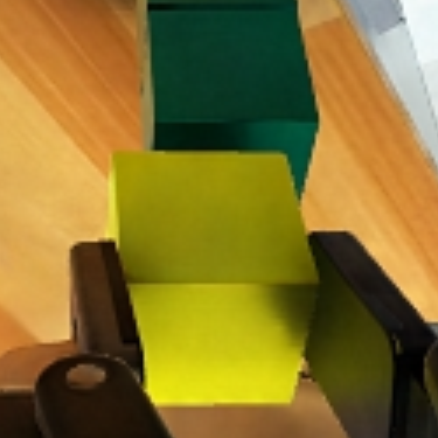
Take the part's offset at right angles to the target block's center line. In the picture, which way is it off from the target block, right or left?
left

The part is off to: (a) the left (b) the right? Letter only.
a

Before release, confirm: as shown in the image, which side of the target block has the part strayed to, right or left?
Left

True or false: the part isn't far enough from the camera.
True

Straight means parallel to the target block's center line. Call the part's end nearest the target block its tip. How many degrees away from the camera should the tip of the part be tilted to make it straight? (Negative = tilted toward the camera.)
-9°

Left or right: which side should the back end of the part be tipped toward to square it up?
Left

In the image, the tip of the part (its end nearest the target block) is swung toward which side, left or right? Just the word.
left

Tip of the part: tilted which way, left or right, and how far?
3° to the left
